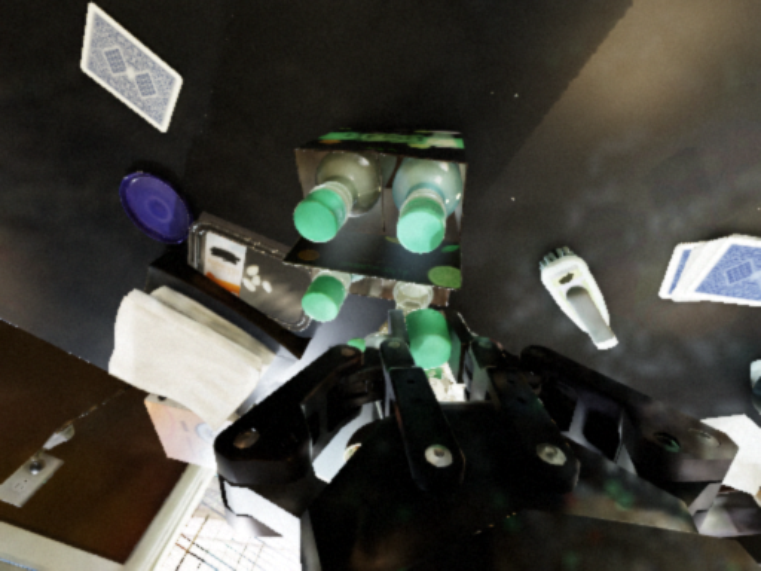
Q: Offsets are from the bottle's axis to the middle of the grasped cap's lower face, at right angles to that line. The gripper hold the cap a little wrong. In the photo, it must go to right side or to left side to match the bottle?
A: Left side
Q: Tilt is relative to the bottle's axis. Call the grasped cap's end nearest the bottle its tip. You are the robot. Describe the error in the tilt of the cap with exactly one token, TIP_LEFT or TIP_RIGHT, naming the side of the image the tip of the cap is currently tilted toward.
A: TIP_LEFT
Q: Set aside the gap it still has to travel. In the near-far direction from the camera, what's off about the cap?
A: It's too near the camera.
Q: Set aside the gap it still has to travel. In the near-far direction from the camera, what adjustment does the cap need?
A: Move it farther from the camera.
